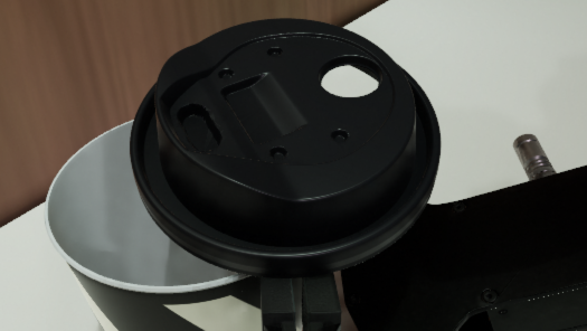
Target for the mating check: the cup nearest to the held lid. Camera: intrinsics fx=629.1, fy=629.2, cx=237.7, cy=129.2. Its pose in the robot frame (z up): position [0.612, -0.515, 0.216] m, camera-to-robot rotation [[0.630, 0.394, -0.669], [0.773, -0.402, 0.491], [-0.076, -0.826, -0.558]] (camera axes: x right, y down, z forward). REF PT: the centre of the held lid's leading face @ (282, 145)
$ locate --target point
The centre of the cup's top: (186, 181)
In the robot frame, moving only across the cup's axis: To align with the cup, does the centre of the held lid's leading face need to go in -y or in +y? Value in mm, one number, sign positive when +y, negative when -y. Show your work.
Move right ≈ -30.5 mm, along [0.58, 0.82, 0.00]
Move away from the camera ≈ 2.0 mm, along [-0.82, 0.58, 0.00]
y: -30.5 × 0.82 + 2.0 × 0.58 = -23.8 mm
=> -23.8
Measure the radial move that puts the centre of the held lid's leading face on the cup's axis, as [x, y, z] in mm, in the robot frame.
[-19.3, -23.7, 0.0]
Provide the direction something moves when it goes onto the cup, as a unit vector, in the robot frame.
[0.00, 0.00, -1.00]
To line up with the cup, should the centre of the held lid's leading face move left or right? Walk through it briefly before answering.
Bottom at (282, 145), cup at (186, 181)
Gap along the axis ≈ 11.3 mm
Pushed straight on, it lands at (284, 175)
Its miss has a component of 97.8 px right
Scale that way ≈ 3.21 px/mm
Offset = 97.8 / 3.21 = 30.5 mm
=> left
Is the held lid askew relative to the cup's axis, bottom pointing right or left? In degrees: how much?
1 deg right
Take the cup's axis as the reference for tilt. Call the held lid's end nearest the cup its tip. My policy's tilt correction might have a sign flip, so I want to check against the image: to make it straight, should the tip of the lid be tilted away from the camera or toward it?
The tip should be tilted toward the camera.
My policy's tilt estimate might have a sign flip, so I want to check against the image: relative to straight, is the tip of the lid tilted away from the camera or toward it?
The tip is tilted away from the camera.
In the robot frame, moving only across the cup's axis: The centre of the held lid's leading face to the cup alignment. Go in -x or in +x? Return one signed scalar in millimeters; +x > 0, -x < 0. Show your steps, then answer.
Move right ≈ -30.5 mm, along [0.58, 0.82, 0.00]
Move away from the camera ≈ 2.0 mm, along [-0.82, 0.58, 0.00]
x: -30.5 × 0.58 + 2.0 × -0.82 = -19.3 mm
=> -19.3
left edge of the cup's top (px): (44, 195)
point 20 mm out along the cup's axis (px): (178, 128)
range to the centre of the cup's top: 19.8 cm
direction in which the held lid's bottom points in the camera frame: [0.07, 0.68, 0.73]
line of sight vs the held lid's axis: 41 deg
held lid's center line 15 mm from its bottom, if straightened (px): (280, 103)
